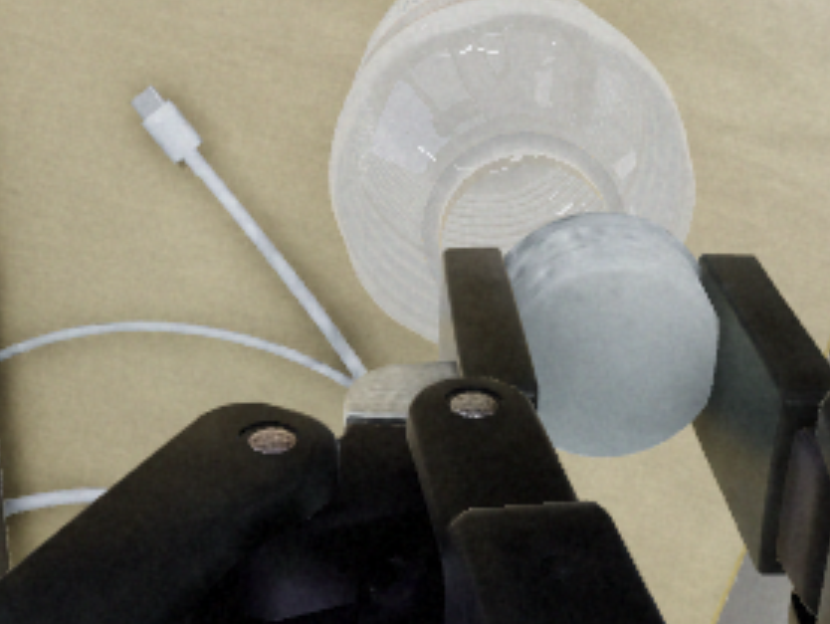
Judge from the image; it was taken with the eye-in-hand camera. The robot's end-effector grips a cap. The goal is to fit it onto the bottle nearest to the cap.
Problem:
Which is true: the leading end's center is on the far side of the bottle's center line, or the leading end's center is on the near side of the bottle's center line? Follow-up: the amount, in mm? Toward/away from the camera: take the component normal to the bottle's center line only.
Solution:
far side, 3.9 mm
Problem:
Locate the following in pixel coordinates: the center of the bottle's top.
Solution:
(525, 239)
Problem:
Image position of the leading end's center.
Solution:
(594, 317)
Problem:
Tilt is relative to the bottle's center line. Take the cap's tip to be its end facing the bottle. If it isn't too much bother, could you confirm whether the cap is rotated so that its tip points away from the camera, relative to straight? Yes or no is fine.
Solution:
No
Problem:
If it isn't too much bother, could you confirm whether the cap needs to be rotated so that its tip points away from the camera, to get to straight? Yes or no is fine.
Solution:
Yes
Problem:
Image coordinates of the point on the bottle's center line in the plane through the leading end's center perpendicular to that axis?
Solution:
(542, 301)
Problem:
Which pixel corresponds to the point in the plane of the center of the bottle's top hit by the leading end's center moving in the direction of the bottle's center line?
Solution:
(569, 252)
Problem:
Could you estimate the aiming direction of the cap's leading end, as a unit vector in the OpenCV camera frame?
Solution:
[-0.03, -0.36, 0.93]
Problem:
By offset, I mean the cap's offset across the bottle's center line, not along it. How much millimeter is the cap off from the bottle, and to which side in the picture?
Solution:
5.5 mm to the right
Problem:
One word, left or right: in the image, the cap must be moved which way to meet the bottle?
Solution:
left
